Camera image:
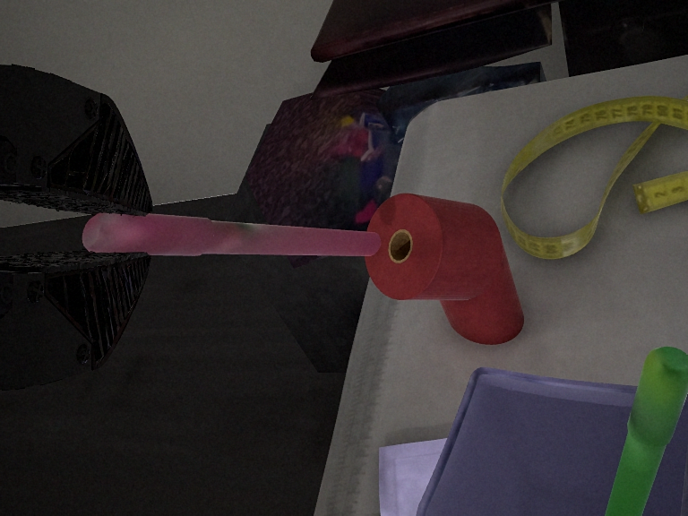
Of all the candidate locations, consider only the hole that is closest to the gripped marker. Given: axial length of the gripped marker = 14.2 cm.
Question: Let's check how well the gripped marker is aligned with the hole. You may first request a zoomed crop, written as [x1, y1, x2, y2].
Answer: [300, 200, 430, 330]
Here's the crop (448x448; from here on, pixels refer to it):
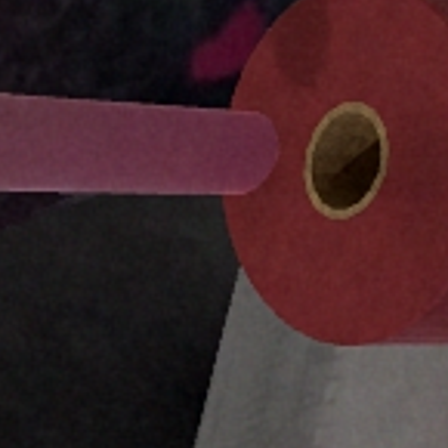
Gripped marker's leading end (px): [259, 152]
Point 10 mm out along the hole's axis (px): [293, 156]
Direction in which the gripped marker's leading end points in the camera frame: [0.60, 0.01, 0.80]
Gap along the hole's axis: 1.48 cm
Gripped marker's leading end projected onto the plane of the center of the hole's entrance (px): [336, 158]
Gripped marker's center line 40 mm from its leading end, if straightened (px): [22, 132]

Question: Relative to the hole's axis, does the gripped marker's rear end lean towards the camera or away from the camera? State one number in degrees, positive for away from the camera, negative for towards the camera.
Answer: -12

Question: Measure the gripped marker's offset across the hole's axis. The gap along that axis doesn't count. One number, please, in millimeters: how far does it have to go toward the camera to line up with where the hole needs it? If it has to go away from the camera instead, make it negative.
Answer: +1.8 mm

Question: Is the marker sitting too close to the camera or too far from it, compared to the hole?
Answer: Too far

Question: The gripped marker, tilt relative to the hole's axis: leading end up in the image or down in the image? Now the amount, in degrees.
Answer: Up, 1°
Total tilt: 12°
